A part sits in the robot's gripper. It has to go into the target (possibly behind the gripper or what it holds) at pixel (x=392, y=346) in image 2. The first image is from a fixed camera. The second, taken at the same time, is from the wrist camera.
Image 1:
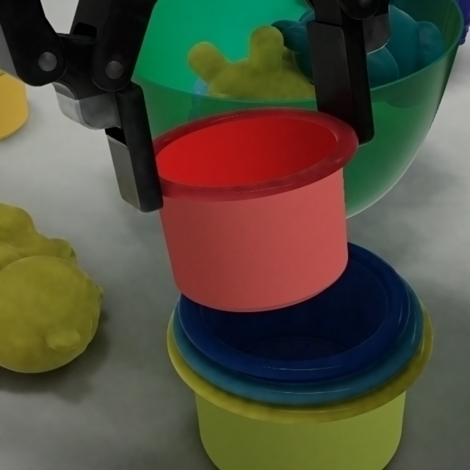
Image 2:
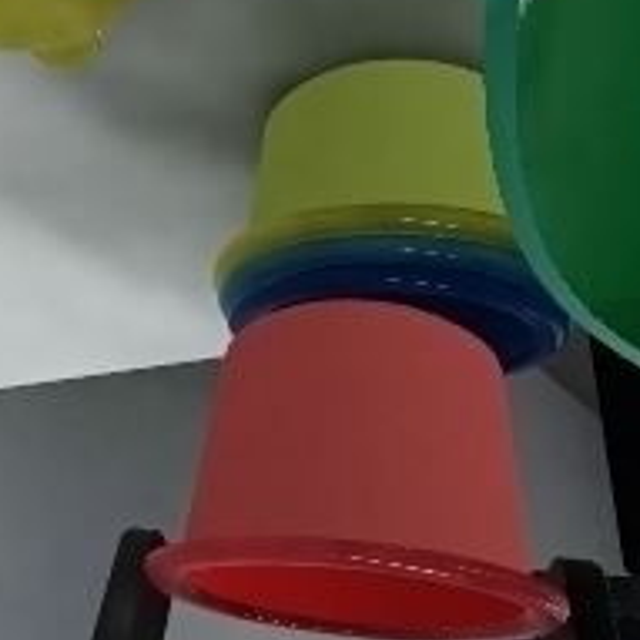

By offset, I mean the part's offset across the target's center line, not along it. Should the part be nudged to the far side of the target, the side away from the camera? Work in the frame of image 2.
Yes
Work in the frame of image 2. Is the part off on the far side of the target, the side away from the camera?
No
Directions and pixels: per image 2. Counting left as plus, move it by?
-6.6 mm
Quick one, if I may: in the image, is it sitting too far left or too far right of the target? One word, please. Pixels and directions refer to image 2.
left
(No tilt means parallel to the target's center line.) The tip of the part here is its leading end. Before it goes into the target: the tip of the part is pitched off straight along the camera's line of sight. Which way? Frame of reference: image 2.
Away from the lens
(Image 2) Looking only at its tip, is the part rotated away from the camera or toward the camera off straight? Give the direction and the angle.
Away from the camera, 10°
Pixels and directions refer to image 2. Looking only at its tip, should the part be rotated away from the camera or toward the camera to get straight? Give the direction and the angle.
Toward the camera, 10°
